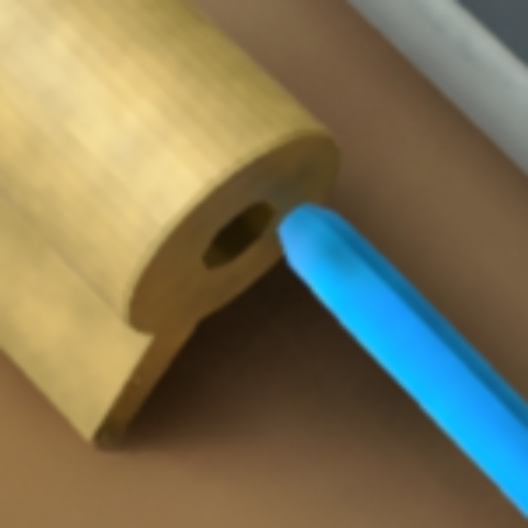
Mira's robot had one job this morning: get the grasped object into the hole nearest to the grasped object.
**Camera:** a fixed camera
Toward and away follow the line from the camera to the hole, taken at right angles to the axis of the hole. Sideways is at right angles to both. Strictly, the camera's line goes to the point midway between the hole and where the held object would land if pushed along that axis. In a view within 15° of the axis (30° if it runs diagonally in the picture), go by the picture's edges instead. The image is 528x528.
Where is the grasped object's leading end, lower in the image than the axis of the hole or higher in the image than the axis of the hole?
higher

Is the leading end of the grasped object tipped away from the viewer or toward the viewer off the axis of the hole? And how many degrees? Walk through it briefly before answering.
If it were straight, the grasped object would be seen about 69° from end-on
It's seen about 73° from end-on
Its tail end leans 73 - 69 = 4° away from the viewer, so its leading end points toward the viewer
Final answer: toward, 4°

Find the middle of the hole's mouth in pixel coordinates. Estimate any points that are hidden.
x=239, y=234

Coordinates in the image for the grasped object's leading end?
x=291, y=216

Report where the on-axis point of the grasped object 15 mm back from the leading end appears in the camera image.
x=416, y=345

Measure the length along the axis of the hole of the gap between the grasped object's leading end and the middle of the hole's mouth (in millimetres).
1.4 mm

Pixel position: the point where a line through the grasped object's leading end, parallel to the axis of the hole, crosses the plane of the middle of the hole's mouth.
x=280, y=205
